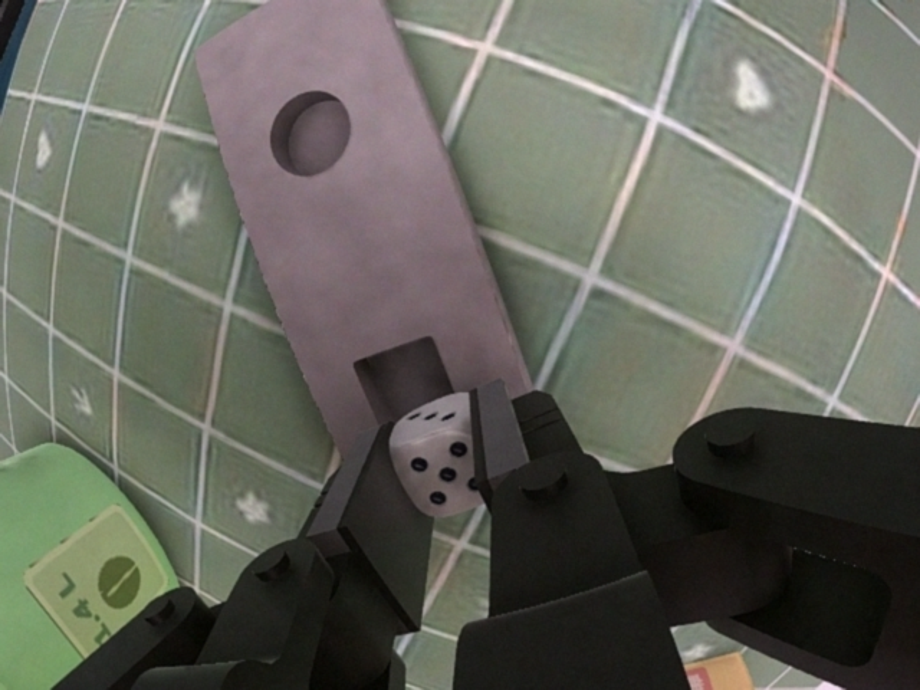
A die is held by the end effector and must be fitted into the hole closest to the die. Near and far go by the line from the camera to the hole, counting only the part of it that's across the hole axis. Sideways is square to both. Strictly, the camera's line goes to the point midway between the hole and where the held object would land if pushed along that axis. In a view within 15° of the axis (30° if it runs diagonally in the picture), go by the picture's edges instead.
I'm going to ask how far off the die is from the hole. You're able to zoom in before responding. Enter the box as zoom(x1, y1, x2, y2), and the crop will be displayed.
zoom(220, 120, 600, 500)
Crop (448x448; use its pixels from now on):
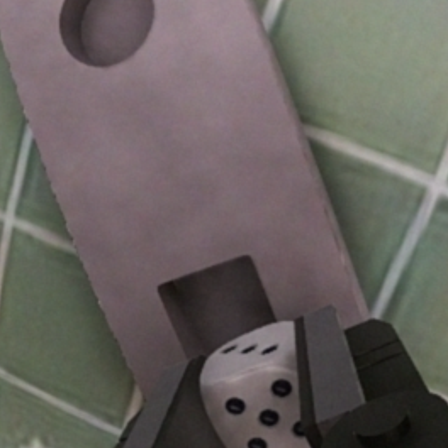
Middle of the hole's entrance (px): (220, 317)
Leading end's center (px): (272, 371)
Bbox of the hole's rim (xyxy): [155, 252, 288, 376]
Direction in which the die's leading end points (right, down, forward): [0.01, -0.23, 0.97]
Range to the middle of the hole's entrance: 11.5 cm
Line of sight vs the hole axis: 23.9°
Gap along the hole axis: 18.6 mm
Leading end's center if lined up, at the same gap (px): (198, 352)
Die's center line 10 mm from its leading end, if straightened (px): (264, 397)
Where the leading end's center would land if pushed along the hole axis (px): (283, 333)
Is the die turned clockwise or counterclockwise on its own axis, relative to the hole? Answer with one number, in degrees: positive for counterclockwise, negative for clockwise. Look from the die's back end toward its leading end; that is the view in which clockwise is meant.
4.0
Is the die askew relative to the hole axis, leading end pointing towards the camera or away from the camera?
Away
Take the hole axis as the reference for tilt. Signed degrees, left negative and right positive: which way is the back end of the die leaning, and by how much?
+4.9°
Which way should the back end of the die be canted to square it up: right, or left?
It should be canted left.
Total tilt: 6.1°
